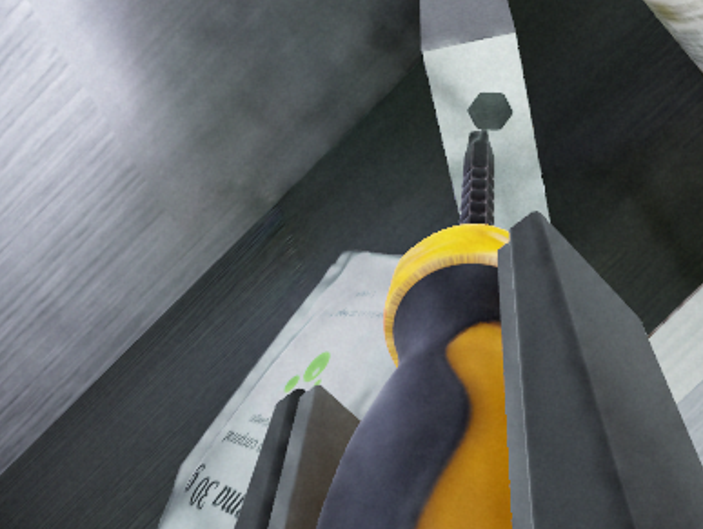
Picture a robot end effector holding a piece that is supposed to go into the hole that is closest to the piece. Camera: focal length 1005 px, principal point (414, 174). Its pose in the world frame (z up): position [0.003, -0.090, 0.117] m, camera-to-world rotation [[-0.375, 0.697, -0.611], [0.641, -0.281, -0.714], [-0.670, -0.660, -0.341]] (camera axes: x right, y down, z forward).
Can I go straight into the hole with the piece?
No. Swing the piece's rear end 3.3° right and 4.8° away from the camera, pivoting on its leading end. Shift the piece 3 mm right and 2 mm toward the camera. Then slide it straight in.
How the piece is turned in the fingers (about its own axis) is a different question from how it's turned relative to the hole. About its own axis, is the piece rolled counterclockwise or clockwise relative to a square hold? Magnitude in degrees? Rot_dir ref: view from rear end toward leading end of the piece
Clockwise, 28.8°
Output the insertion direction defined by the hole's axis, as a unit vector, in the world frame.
[-0.86, -0.51, 0.00]
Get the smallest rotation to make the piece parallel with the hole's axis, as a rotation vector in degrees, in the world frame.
[-3, 5, 0]
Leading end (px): (480, 132)
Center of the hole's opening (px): (490, 111)
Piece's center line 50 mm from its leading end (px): (477, 237)
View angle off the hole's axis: 24.1°
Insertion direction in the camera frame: [0.00, -0.46, 0.89]
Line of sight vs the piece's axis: 20.7°
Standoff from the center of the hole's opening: 5 mm
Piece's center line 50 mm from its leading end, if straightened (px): (497, 256)
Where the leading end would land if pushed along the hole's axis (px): (479, 123)
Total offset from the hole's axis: 4 mm
